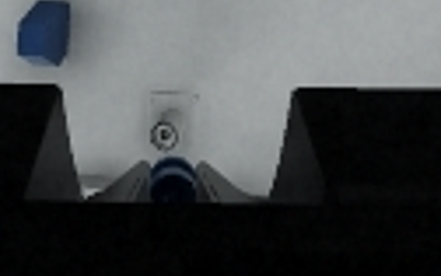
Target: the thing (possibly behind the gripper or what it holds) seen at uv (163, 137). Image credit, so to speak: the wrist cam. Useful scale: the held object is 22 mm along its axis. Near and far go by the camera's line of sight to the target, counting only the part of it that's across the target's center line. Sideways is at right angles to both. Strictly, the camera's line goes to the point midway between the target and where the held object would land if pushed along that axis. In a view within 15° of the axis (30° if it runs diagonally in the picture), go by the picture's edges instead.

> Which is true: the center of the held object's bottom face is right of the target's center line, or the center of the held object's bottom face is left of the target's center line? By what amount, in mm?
right, 8.4 mm
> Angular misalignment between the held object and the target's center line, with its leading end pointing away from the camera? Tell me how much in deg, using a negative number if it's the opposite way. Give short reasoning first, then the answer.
Leading end at (172, 185)
10 mm back along its center line: (172, 197)
If it were straight, that would be at (165, 202)
The difference has a component of 7.1 px towards the camera
At about 4.18 px/mm, that's 7.1 / 4.18 = 1.7 mm
Its rear end leans asin(1.7 / 10) = 10° that way, so its leading end points away from the camera
=> 10
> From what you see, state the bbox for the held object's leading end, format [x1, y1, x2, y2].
[146, 155, 199, 217]
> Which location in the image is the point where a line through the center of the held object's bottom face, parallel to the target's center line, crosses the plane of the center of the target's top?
(185, 156)
